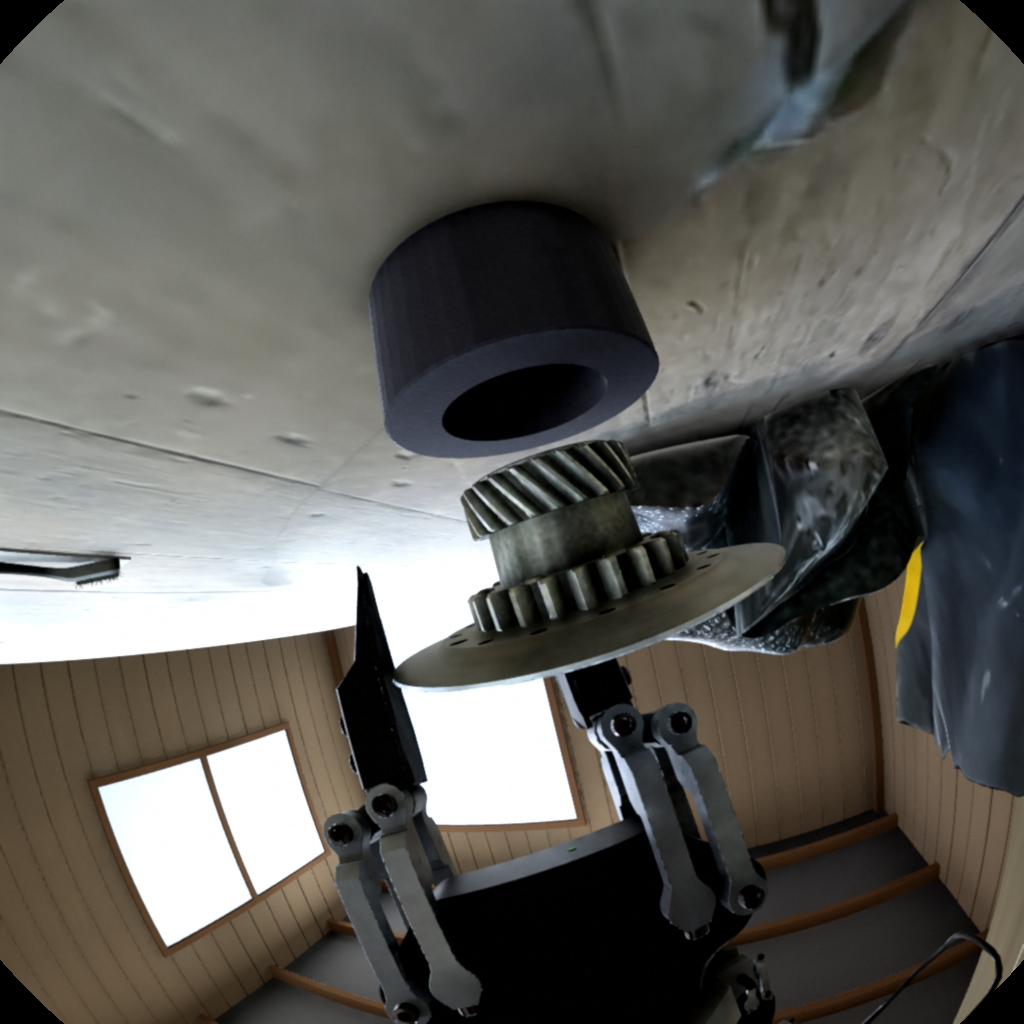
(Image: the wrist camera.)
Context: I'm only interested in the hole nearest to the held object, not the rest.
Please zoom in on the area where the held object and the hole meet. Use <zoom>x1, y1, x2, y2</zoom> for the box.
<zoom>310, 270, 710, 670</zoom>
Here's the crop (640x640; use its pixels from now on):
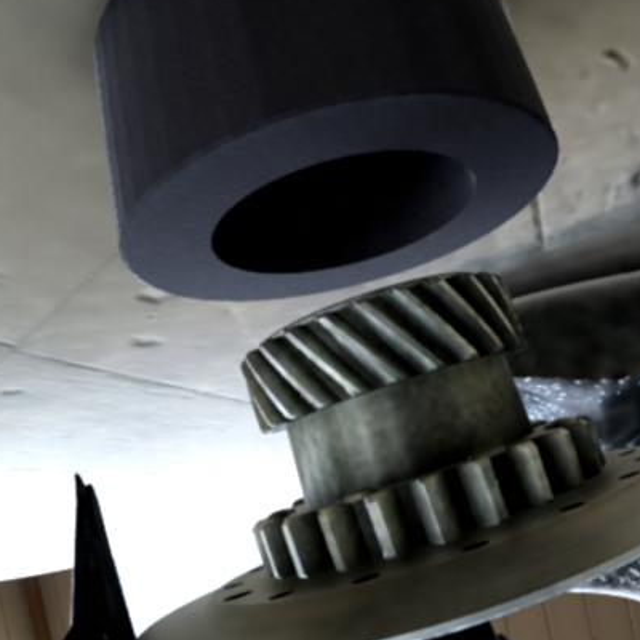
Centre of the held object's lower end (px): [369, 315]
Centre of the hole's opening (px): [345, 220]
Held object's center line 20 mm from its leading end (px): [406, 425]
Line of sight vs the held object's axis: 80°
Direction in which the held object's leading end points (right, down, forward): [-0.31, -0.95, 0.10]
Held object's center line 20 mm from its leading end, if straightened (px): [398, 427]
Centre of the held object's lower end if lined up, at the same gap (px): [370, 314]
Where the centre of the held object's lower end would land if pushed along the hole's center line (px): [344, 220]

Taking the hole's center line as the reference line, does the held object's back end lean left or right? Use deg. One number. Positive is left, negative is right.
-4

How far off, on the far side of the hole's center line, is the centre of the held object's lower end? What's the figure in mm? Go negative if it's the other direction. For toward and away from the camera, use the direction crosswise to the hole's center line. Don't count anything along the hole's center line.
0

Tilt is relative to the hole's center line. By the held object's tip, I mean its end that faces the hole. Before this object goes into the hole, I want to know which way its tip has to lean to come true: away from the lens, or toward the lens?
Away from the lens

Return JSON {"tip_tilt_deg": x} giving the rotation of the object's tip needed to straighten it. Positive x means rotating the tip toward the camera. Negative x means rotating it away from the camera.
{"tip_tilt_deg": -5}
